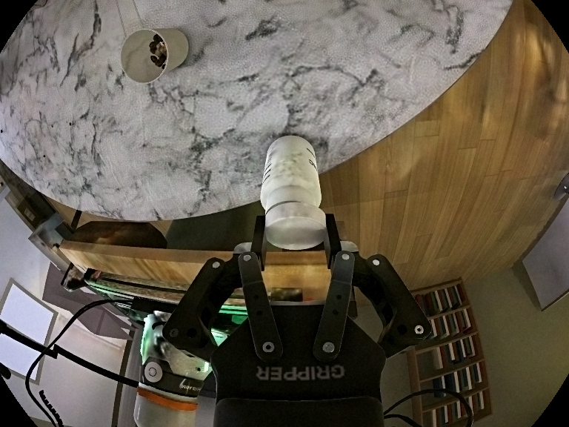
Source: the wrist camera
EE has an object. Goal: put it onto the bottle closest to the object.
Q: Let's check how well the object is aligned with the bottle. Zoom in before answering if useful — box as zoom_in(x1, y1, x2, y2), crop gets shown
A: zoom_in(240, 140, 370, 270)
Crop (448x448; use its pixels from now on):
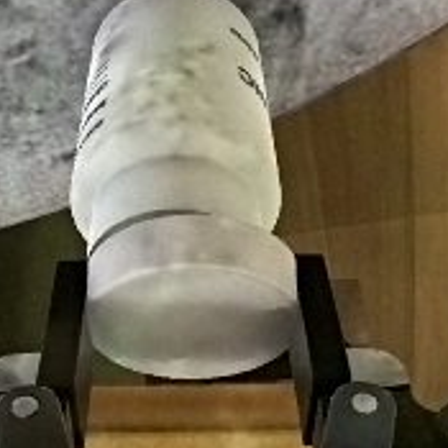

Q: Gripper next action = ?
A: Swing the object's tail end 8 deg toward the camera, pivoting on its leading end. Shift the object 3.6 mm left and 2.5 mm away from the camera. Then push it straight on.

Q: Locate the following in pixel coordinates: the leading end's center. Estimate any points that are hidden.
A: [192, 280]

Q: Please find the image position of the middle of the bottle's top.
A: [175, 274]

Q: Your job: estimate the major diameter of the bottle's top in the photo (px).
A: 180 px

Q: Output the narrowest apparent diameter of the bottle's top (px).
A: 120 px

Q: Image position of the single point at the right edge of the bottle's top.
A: [266, 273]

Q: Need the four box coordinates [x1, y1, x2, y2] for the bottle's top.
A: [86, 209, 266, 329]

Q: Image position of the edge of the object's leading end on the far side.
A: [191, 333]

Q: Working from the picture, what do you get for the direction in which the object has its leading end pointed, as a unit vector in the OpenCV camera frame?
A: [0.02, -0.81, 0.59]

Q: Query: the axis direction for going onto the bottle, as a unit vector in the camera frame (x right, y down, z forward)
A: [0.02, -0.72, 0.69]

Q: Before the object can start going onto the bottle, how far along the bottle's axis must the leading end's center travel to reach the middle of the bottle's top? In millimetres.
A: 4.0 mm

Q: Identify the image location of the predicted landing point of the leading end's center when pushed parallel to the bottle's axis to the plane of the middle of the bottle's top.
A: [191, 266]

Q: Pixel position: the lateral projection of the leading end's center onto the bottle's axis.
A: [175, 288]

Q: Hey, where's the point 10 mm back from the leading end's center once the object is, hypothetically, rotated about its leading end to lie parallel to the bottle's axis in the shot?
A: [192, 315]
